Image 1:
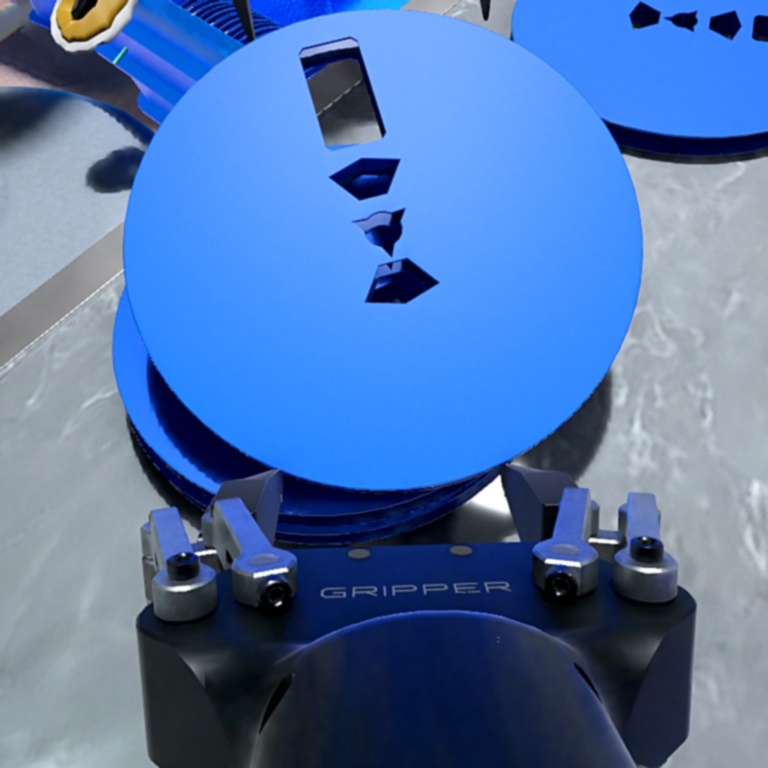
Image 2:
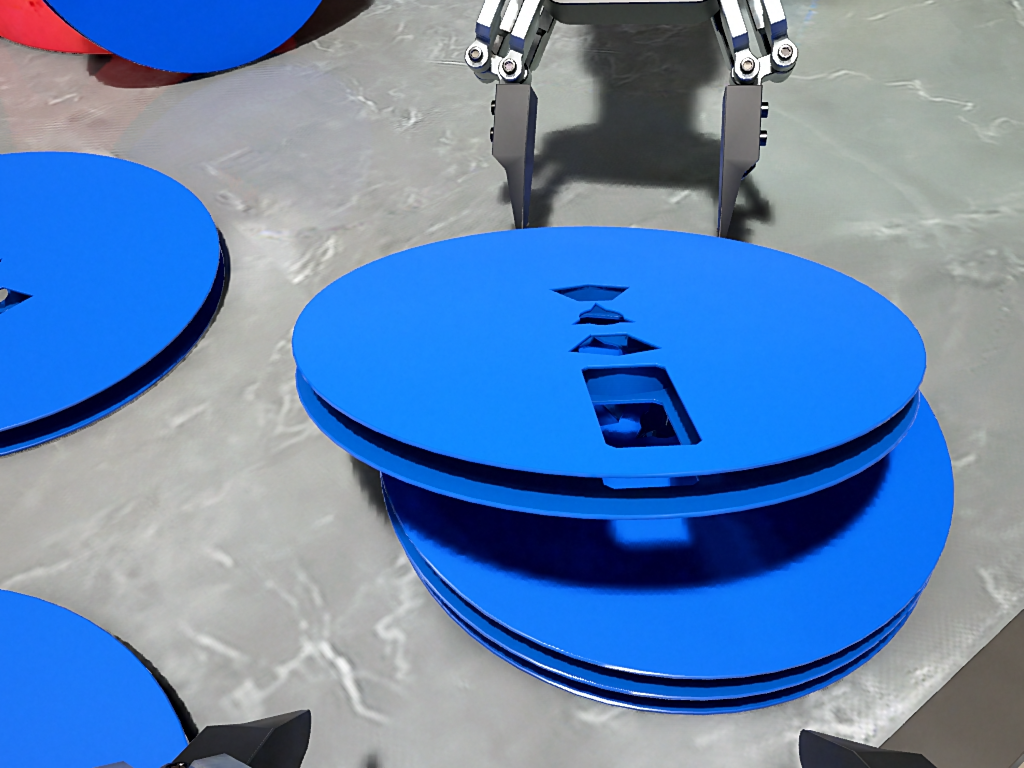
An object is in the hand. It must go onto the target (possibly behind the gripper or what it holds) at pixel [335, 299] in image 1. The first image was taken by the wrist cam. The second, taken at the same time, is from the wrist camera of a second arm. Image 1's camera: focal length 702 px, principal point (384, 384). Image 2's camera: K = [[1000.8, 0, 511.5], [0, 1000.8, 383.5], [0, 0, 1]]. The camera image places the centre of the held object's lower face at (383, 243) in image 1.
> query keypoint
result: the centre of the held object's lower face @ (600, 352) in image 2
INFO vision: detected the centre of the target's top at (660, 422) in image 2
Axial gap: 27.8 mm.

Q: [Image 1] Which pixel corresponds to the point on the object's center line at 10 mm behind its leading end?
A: (383, 231)
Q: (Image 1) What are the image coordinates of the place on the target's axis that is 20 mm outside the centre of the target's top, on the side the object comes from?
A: (327, 265)
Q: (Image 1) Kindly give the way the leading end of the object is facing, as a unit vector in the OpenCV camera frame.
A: [0.00, 0.23, 0.97]
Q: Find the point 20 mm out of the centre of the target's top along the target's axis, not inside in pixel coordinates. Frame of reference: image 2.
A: (668, 376)
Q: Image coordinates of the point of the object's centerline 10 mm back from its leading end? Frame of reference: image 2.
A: (601, 321)
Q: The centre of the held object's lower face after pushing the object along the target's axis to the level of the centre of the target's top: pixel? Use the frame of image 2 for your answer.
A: (593, 417)
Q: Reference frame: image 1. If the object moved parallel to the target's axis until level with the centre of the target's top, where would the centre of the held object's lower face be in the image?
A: (389, 291)
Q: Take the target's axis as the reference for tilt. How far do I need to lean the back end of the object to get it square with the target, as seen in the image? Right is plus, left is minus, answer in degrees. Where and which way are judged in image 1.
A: -1.9°
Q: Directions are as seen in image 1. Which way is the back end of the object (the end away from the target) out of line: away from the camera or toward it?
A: Toward it
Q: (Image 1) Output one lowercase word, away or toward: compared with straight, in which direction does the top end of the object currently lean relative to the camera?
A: toward
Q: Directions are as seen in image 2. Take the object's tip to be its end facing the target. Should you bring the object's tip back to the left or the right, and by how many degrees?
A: The left, 4.7°
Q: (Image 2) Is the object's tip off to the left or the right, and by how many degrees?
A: The right, 4.7°
